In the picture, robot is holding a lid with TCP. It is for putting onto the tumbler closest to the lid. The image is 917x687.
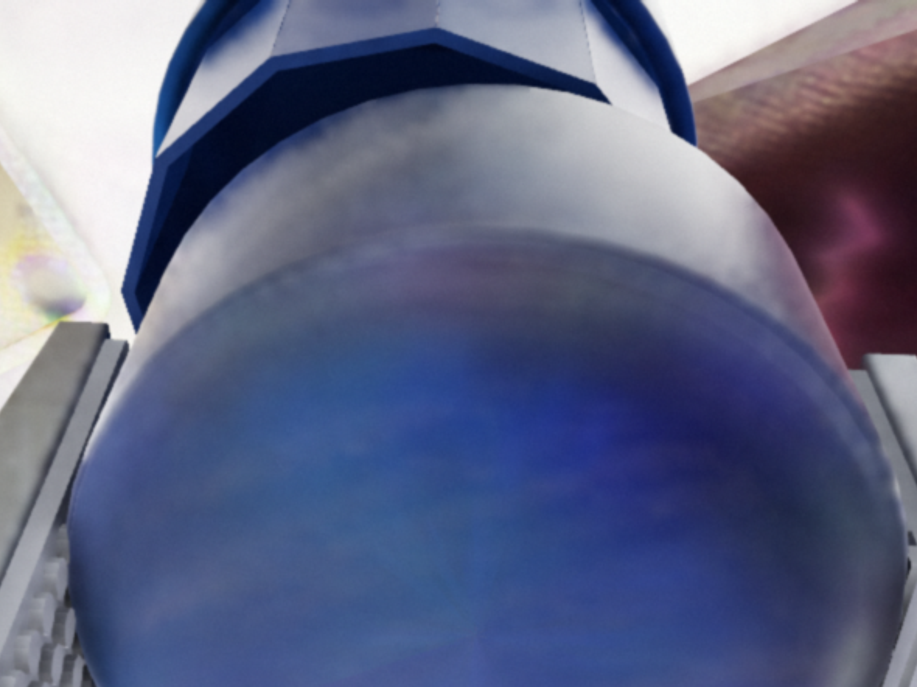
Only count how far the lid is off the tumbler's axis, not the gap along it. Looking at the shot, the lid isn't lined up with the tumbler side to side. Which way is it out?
Right
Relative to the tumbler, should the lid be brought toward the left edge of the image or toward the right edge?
It should be brought toward the left edge.
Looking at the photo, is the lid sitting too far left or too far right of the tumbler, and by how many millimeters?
Too far right, 7.0 mm
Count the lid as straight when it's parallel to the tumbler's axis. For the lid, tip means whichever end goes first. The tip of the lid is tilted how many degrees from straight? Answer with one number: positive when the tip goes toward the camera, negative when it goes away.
-3°
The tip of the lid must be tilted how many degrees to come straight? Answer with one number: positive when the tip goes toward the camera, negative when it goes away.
+3°
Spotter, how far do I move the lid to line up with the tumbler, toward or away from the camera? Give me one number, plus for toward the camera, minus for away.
+5.2 mm
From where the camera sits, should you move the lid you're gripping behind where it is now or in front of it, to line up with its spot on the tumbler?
In front
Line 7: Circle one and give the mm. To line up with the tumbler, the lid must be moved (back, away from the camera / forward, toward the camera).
Forward, toward the camera, 5.2 mm
